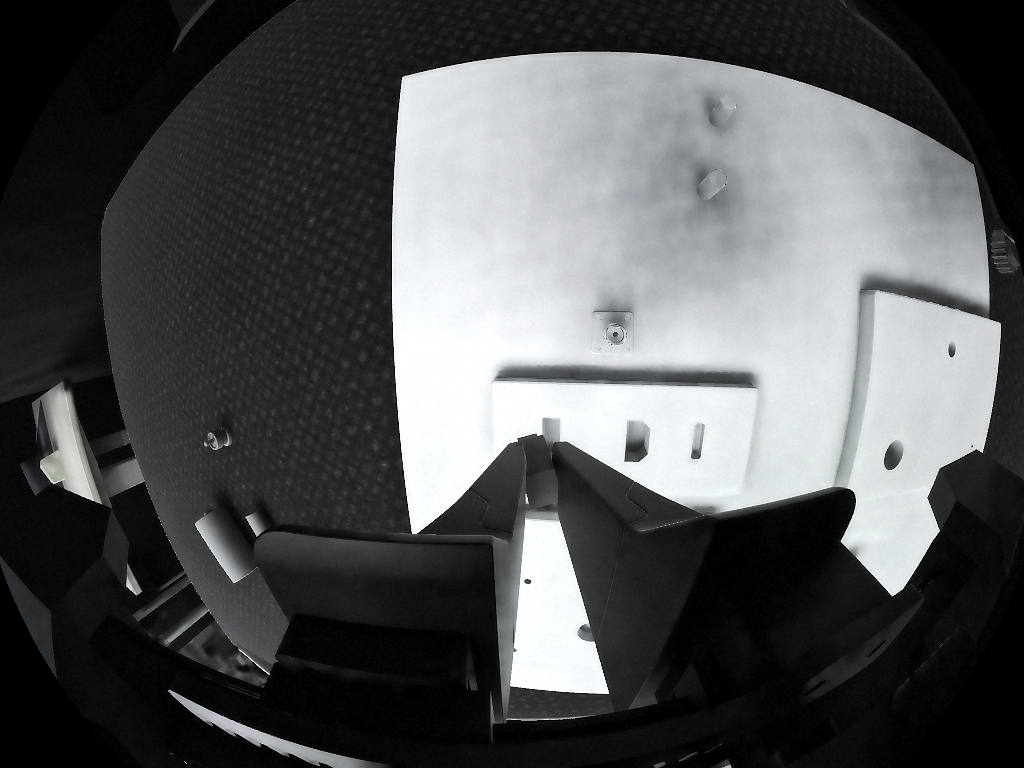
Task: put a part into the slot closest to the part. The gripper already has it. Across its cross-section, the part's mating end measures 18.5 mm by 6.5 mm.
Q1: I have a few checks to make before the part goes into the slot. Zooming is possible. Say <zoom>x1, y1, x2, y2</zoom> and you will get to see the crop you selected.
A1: <zoom>430, 370, 620, 560</zoom>
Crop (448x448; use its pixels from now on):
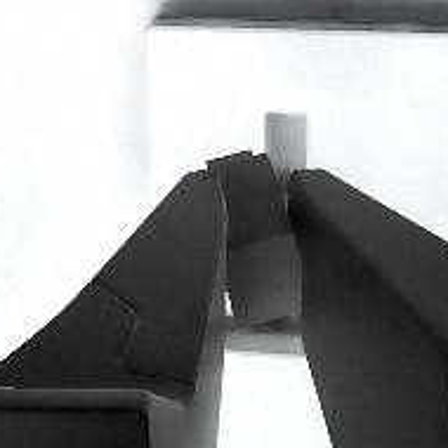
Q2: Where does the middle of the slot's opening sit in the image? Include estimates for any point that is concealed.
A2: (285, 164)
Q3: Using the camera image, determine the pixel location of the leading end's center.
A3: (243, 216)
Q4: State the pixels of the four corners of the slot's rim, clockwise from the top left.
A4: (265, 111), (307, 113), (304, 215), (263, 212)
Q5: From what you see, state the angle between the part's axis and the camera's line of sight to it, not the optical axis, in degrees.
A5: 17.9°
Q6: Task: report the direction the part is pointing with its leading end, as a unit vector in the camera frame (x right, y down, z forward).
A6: [-0.04, -0.09, 1.00]
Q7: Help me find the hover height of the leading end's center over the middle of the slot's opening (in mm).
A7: 36.2 mm
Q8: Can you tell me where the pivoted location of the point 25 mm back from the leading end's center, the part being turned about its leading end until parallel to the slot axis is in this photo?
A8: (214, 298)
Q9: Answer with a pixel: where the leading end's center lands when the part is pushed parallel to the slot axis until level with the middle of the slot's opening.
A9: (270, 138)
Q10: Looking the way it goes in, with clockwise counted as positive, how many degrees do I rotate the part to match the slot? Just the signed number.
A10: +14.5
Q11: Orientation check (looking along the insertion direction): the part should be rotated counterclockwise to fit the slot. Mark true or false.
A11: False
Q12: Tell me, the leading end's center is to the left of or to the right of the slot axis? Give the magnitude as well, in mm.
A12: left, 3.9 mm
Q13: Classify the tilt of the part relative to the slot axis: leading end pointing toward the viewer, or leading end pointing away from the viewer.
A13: away
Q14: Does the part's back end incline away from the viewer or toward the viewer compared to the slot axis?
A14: toward
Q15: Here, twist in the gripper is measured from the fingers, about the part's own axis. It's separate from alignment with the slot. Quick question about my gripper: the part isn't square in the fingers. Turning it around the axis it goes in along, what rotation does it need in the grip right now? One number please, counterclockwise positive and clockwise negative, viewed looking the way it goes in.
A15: -13.7°
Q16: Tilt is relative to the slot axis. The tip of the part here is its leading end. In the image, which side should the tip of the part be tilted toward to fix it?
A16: Right
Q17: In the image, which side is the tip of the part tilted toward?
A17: Left
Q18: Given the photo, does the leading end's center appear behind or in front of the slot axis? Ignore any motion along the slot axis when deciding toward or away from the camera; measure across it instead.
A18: in front
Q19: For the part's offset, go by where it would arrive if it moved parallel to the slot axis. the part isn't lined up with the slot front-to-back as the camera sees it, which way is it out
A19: forward, toward the camera
